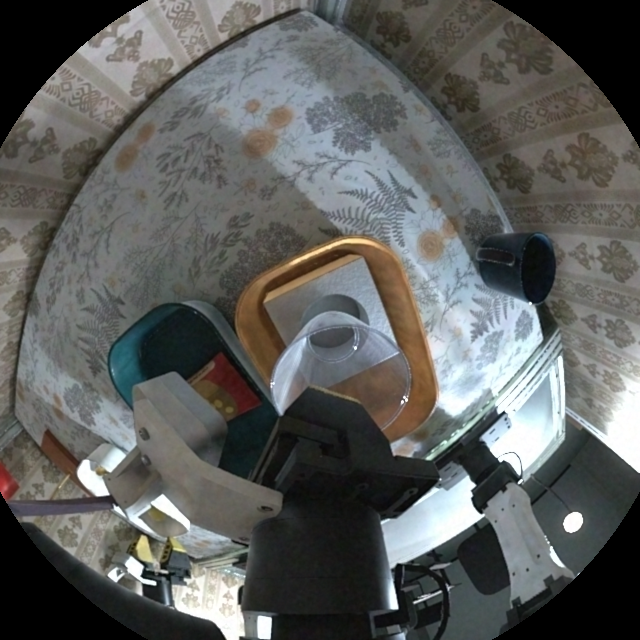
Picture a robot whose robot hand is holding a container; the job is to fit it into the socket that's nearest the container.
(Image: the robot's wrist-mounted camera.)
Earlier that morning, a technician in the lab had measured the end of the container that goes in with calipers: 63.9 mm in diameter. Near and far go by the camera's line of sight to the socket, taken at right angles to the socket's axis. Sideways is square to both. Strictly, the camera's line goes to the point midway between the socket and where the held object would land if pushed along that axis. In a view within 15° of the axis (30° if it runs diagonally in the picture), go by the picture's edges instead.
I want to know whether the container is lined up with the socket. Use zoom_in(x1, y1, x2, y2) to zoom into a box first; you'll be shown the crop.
zoom_in(240, 250, 410, 420)
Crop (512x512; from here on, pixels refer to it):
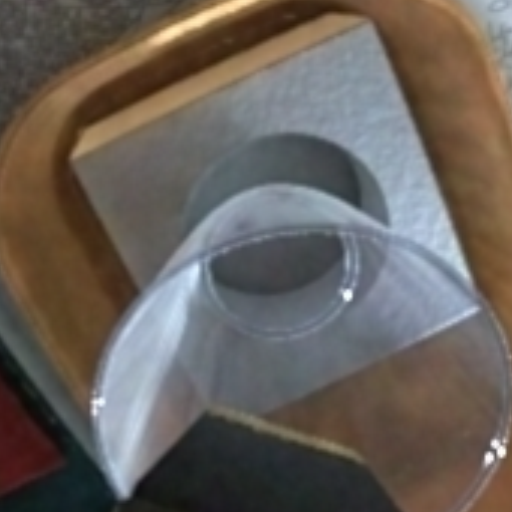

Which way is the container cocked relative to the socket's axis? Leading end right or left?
right

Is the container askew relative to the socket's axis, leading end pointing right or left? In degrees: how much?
5 deg right

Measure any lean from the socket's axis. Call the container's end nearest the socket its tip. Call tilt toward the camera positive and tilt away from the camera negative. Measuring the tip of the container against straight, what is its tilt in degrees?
-3°

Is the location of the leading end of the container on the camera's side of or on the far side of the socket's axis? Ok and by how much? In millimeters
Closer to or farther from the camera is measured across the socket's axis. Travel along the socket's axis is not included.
4.4 mm to the far side

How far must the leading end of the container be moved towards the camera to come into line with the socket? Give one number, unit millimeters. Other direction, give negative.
4.4
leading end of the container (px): (278,264)
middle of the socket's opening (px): (286,239)
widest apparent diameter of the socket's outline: 214 px
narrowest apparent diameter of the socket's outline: 200 px
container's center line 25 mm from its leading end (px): (283,294)
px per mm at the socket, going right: 3.2
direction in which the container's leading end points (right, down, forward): [-0.01, -0.26, 0.97]

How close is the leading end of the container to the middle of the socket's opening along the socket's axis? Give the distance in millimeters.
Unclear at this size: roughly 0 to 16 mm. A closer look would help.
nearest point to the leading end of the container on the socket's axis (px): (289,243)
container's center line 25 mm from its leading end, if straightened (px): (292,295)
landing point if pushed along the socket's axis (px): (276,259)
